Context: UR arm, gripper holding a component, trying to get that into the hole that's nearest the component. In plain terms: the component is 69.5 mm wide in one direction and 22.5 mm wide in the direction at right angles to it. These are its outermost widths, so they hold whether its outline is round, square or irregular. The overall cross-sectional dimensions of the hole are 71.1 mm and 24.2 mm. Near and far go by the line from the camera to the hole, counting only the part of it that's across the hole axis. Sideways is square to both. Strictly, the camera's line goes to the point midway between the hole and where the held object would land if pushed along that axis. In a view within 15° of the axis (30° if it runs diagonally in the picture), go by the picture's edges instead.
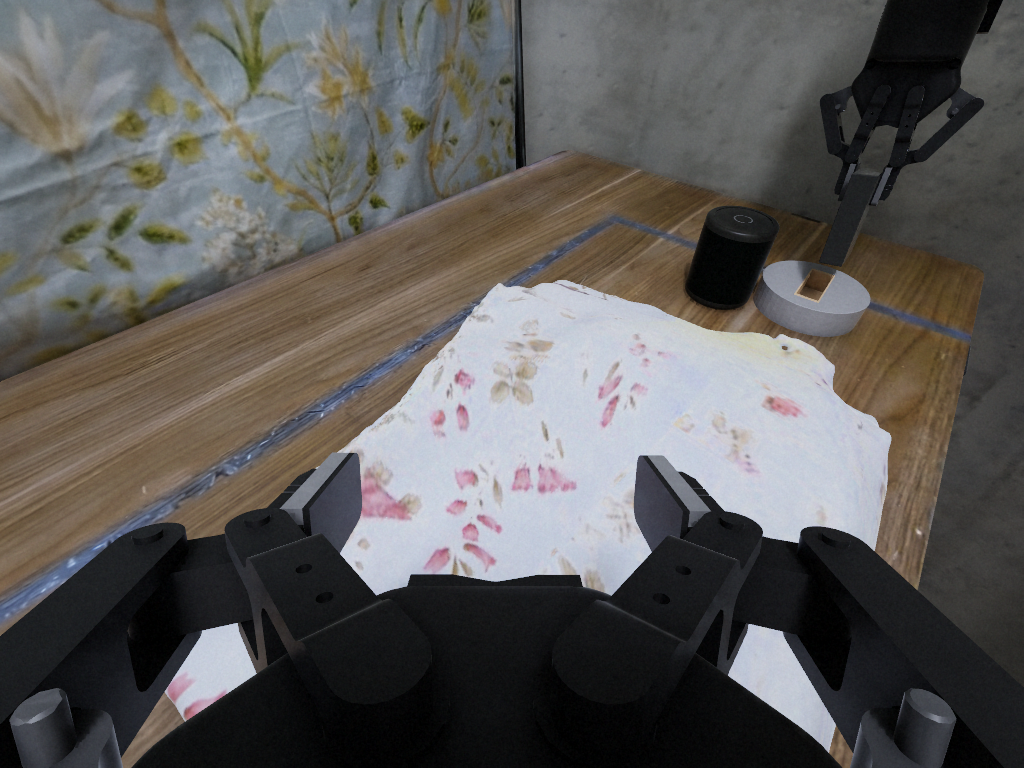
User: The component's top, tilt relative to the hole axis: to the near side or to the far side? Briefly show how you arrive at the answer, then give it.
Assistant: If it were straight, the component would be seen about 67° from end-on
It's seen about 77° from end-on
Its top leans 77 - 67 = 10° to the far side, so its lower end points to the near side
Answer: Far side
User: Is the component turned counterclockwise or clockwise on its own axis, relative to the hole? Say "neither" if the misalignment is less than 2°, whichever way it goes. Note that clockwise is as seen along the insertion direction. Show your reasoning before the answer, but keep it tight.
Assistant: Across its lower end, its midline runs from (824,255) to (846,260)
Matched to the hole, that would run from (824,255) to (846,260)
So it's rolled about 0°
Answer: neither
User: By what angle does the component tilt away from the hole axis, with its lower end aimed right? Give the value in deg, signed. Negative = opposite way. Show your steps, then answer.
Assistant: Lower end at (835,258)
50 mm back along its center line: (852,213)
If it were straight, that would be at (858,216)
The difference has a component of 6.2 px left
At about 1.04 px/mm, that's 6.2 / 1.04 = 6.0 mm
Its top leans asin(6.0 / 50) = 7° that way, so its lower end points right
Answer: +7
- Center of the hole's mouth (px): (815,284)
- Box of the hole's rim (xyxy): [796, 270, 833, 300]
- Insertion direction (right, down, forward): [-0.02, 0.72, 0.69]
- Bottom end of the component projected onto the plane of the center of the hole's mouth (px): (820,285)
